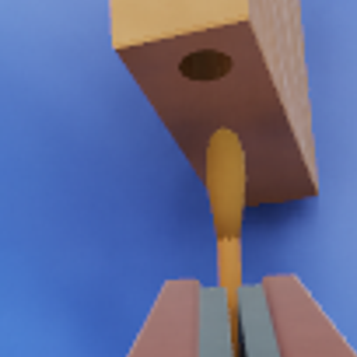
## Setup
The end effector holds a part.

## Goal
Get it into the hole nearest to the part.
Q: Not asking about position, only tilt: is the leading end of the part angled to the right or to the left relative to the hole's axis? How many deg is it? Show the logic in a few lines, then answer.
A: Leading end at [223, 129]
20 mm back along its center line: [230, 294]
If it were straight, that would be at [235, 284]
The difference has a component of 5.2 px to the left
At about 8.35 px/mm, that's 5.2 / 8.35 = 0.6 mm
Its back end leans asin(0.6 / 20) = 2° that way, so its leading end points to the right
Answer: 2 degrees right
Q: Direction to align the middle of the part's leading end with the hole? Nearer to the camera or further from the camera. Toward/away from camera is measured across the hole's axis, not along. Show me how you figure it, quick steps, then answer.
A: Leading end at [223, 129], hole at [205, 65]
Gap along the axis ≈ 3.2 mm
Pushed straight in, it lands at [222, 105]
Its miss has a component of 40.5 px further from the camera
Scale that way ≈ 4.71 px/mm
Offset = 40.5 / 4.71 = 8.6 mm
Answer: Nearer
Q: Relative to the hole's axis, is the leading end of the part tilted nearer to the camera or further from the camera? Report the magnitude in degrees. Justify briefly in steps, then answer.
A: If it were straight, the part would be seen about 61° from end-on
It's seen about 76° from end-on
Its back end leans 76 - 61 = 15° further from the camera, so its leading end points nearer to the camera
Answer: 15 degrees nearer
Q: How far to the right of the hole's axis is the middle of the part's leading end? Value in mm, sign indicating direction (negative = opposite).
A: 1.6
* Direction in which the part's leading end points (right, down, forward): [-0.04, -1.00, -0.04]
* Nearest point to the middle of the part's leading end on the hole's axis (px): [207, 91]
